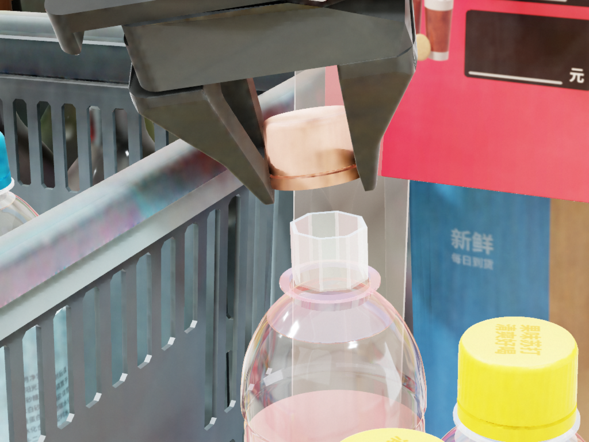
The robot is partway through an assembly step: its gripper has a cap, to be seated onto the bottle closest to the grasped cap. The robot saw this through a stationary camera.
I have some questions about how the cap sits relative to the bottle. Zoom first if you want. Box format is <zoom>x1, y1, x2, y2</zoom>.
<zoom>240, 90, 420, 270</zoom>
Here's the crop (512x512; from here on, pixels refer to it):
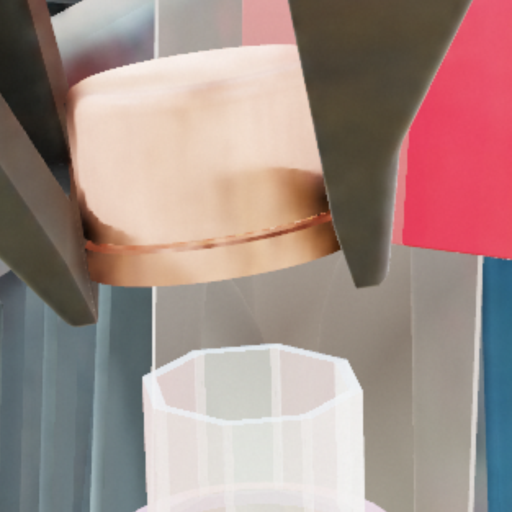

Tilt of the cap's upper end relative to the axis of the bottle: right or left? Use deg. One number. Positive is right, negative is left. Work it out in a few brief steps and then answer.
Bottom at (222, 254)
20 mm back along its center line: (195, 72)
If it were straight, that would be at (216, 77)
The difference has a component of 21.6 px left
At about 9.36 px/mm, that's 21.6 / 9.36 = 2.3 mm
Its upper end leans asin(2.3 / 20) = 7° that way, so its bottom points right
Answer: -7

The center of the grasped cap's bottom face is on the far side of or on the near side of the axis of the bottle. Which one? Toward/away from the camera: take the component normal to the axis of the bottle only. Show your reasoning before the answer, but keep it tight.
Bottom at (222, 254), bottle at (251, 383)
Gap along the axis ≈ 12.5 mm
Pushed straight on, it lands at (226, 361)
Its miss has a component of 22.8 px to the far side
Scale that way ≈ 3.36 px/mm
Offset = 22.8 / 3.36 = 6.8 mm
Answer: far side

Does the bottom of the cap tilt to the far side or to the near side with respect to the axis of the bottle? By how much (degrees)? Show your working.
If it were straight, the cap would be seen about 70° from end-on
It's seen about 80° from end-on
Its upper end leans 80 - 70 = 10° to the far side, so its bottom points to the near side
Answer: near side, 10°
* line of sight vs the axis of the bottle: 68°
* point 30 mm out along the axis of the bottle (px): (243, 118)
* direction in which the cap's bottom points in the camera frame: [0.15, 0.97, 0.21]
